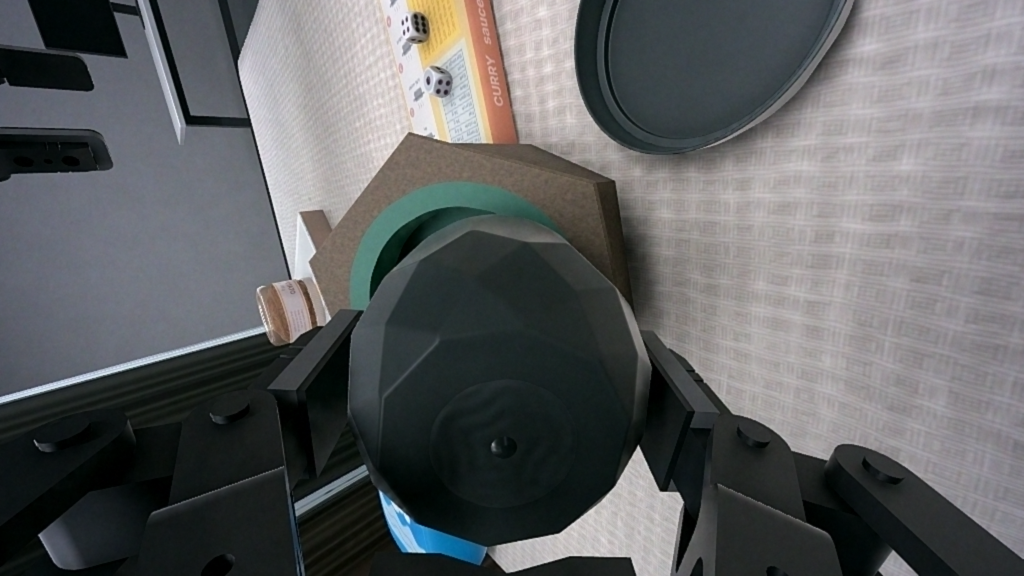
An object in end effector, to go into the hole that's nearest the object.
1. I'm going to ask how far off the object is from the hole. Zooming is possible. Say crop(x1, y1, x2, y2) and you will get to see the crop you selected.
crop(280, 116, 740, 576)
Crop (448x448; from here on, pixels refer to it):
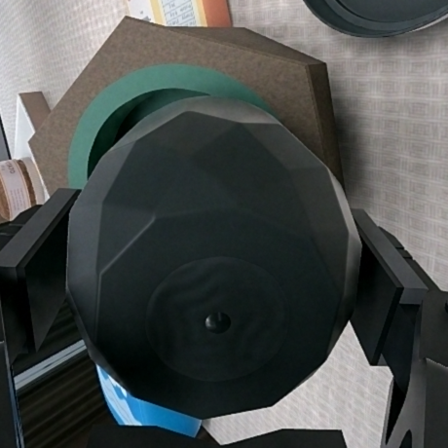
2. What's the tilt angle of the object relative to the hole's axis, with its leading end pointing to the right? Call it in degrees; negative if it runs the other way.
-13
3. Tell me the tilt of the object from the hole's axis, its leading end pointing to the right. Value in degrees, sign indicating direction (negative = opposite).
-13
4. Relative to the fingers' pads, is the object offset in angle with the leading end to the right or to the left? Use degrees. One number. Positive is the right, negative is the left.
-1
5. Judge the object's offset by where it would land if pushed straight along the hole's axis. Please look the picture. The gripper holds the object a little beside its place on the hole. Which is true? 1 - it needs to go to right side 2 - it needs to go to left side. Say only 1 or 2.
2
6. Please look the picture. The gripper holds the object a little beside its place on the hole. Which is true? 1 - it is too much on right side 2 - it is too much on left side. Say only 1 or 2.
1
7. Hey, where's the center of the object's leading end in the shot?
(210, 200)
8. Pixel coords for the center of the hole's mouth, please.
(178, 189)
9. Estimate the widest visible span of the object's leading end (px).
206 px
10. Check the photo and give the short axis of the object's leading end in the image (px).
194 px
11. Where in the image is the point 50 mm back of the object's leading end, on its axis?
(215, 275)
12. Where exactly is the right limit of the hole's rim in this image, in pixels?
(279, 195)
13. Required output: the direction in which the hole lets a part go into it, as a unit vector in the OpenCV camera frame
[0.17, -0.26, 0.95]
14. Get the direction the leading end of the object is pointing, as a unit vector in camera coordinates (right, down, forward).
[-0.06, -0.25, 0.97]
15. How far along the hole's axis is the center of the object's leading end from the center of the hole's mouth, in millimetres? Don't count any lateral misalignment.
11.0 mm
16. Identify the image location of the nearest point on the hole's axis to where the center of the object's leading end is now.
(170, 199)
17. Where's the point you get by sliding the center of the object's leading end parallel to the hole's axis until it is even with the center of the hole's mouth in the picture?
(216, 190)
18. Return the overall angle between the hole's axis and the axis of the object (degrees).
14°
